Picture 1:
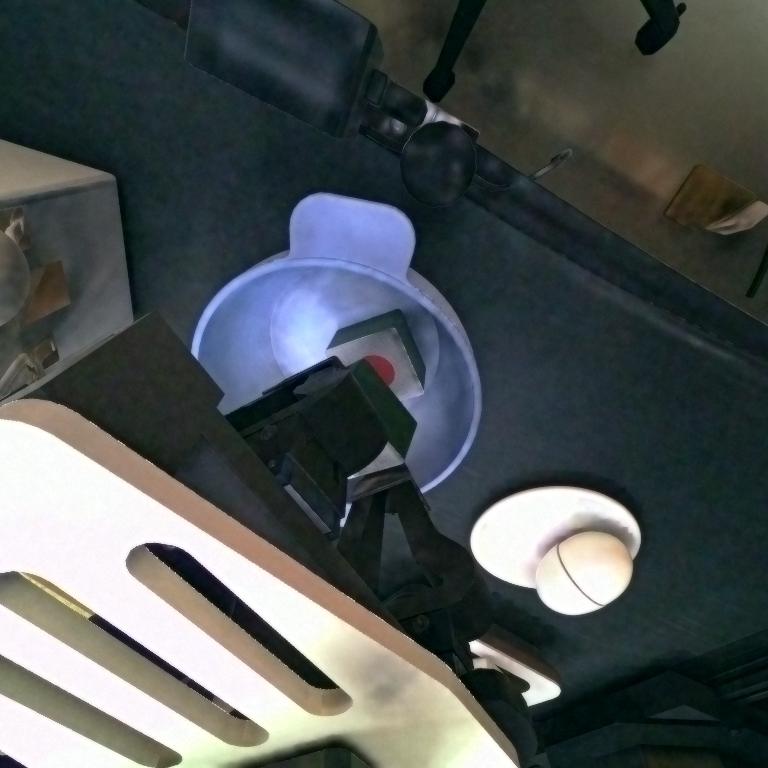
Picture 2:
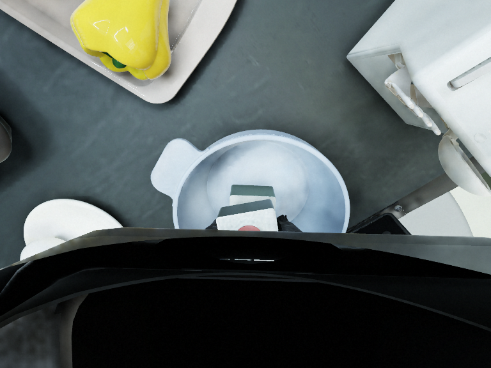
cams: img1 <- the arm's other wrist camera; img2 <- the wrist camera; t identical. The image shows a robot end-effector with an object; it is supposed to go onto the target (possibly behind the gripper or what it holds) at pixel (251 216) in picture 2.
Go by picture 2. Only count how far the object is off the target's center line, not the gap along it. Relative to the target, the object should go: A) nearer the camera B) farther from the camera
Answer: B
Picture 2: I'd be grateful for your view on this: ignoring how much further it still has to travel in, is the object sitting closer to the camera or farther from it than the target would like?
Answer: closer
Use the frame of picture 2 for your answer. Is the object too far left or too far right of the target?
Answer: left
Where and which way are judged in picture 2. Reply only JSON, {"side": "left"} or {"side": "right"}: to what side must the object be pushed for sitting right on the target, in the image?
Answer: {"side": "right"}
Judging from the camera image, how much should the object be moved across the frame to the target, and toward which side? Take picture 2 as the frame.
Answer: 2.0 mm toward the right
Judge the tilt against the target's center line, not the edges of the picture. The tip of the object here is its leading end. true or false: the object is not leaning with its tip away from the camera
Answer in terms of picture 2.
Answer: false
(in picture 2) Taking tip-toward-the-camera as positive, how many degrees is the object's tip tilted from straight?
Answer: -11 degrees
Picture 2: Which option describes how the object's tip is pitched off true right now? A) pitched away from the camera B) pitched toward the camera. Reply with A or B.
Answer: A
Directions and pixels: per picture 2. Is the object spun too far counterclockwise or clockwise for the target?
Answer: Counterclockwise
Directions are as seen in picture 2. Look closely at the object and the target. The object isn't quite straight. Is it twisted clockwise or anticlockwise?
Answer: anticlockwise
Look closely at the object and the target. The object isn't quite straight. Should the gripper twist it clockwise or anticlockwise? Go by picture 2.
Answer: clockwise
